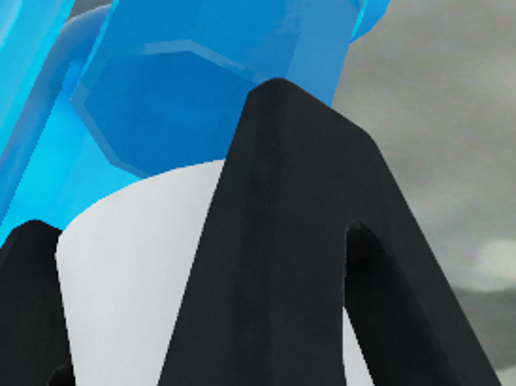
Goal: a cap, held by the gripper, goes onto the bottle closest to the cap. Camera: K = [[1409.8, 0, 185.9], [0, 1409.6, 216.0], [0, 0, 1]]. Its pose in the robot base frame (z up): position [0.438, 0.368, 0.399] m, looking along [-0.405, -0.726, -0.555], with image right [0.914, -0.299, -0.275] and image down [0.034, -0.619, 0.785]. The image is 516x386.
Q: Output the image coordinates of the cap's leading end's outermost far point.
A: [179, 292]
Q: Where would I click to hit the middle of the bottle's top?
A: [190, 127]
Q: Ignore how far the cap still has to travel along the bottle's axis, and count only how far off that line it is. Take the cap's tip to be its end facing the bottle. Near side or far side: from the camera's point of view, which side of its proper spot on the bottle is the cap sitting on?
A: Far side
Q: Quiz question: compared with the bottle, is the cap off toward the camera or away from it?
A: Away from it
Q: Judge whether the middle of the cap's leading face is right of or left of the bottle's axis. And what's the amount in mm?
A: Right, 5 mm
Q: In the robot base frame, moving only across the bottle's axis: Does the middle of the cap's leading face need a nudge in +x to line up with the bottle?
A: No
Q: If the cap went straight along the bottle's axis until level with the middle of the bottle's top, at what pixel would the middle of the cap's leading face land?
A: [232, 166]
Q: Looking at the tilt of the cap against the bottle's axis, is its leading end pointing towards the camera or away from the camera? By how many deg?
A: Towards, 6.4°
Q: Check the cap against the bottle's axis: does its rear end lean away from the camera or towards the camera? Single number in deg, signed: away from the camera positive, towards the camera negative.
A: 6.4
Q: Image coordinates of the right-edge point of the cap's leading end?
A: [358, 215]
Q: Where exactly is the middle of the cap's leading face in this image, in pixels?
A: [210, 230]
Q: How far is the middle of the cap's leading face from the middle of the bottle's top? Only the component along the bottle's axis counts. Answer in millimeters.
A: 8 mm
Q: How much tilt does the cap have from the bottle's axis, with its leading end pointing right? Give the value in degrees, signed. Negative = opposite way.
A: -28.0
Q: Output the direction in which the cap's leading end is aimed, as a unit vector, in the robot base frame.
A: [-0.36, 0.31, -0.88]
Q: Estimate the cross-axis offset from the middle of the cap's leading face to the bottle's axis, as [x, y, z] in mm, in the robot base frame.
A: [-2.7, 5.9, 0.0]
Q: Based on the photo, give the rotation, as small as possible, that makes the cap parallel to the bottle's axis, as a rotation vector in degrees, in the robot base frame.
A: [-19, -22, 0]
